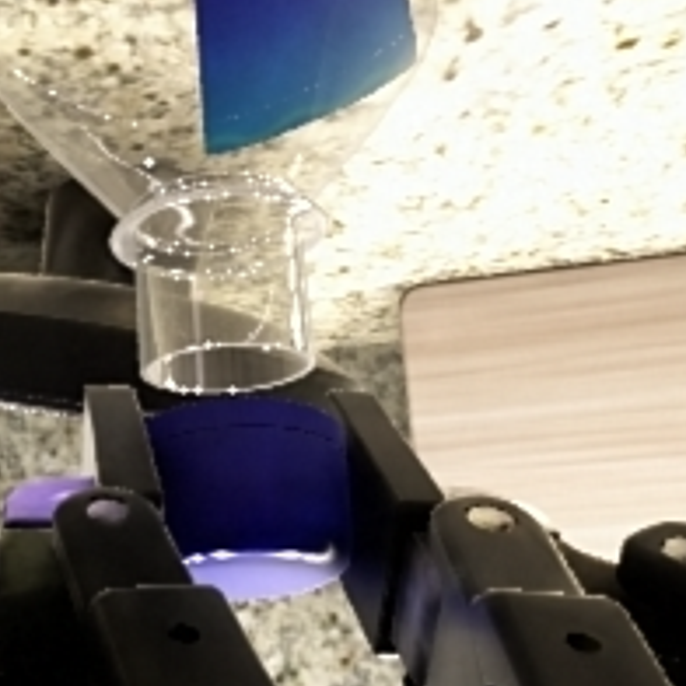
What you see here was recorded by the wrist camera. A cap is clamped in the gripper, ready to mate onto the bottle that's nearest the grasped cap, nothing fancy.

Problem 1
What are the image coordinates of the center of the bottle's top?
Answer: (226, 368)

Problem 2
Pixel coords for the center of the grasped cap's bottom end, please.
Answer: (233, 440)

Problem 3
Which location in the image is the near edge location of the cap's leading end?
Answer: (230, 396)

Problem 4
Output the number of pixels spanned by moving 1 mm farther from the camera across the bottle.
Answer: 2.0

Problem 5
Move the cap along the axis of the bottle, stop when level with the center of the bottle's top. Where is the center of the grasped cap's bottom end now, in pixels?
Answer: (228, 365)

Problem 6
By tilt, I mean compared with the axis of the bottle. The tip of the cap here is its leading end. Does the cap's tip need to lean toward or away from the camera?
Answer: It needs to lean toward the camera.

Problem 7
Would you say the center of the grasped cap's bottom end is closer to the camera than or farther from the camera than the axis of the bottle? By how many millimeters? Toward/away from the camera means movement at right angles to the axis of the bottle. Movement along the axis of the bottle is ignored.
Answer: Closer, 1.7 mm
